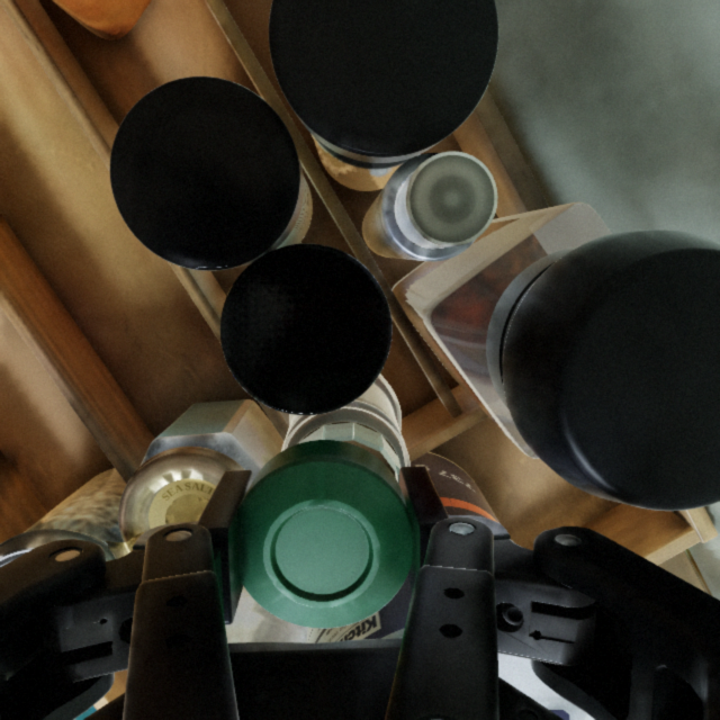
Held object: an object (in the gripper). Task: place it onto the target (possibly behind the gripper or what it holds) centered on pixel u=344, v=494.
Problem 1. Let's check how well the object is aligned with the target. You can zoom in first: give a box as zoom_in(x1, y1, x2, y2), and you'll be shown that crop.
zoom_in(140, 320, 450, 630)
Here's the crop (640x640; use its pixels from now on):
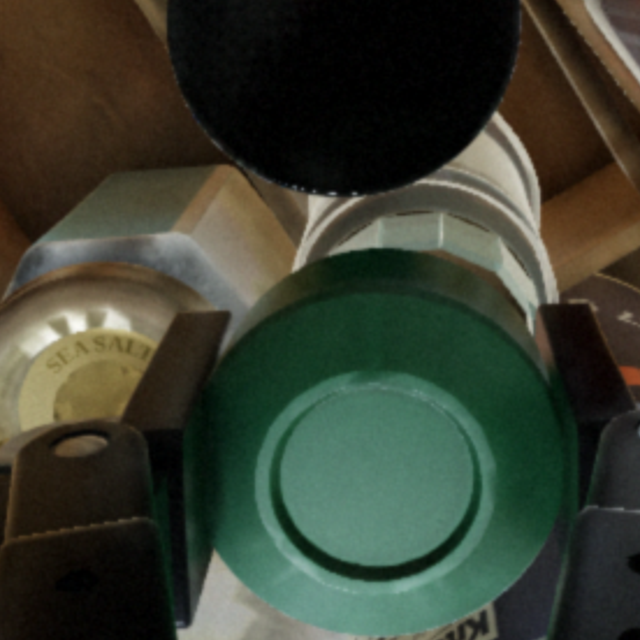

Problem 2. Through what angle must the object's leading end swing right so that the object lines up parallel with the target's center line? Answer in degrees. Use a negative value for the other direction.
-1.0

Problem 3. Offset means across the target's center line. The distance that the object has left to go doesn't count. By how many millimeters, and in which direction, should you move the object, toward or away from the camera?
2.8 mm away from the camera

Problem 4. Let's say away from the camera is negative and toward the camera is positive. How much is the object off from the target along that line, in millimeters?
+2.8 mm

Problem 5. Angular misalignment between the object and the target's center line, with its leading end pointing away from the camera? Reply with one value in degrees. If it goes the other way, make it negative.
-0.3

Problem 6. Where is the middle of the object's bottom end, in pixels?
(383, 407)

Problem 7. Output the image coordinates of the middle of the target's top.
(422, 360)

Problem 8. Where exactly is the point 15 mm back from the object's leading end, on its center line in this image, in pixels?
(377, 467)

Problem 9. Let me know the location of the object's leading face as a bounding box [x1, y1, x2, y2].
[215, 246, 550, 559]

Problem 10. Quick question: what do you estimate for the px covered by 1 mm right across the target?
7.3

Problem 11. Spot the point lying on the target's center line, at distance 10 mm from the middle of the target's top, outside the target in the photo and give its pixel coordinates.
(422, 391)

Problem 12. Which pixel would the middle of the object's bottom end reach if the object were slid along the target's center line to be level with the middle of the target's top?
(387, 340)

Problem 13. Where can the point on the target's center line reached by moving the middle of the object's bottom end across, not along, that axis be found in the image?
(423, 429)

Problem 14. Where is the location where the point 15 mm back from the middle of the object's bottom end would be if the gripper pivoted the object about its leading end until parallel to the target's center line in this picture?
(380, 467)
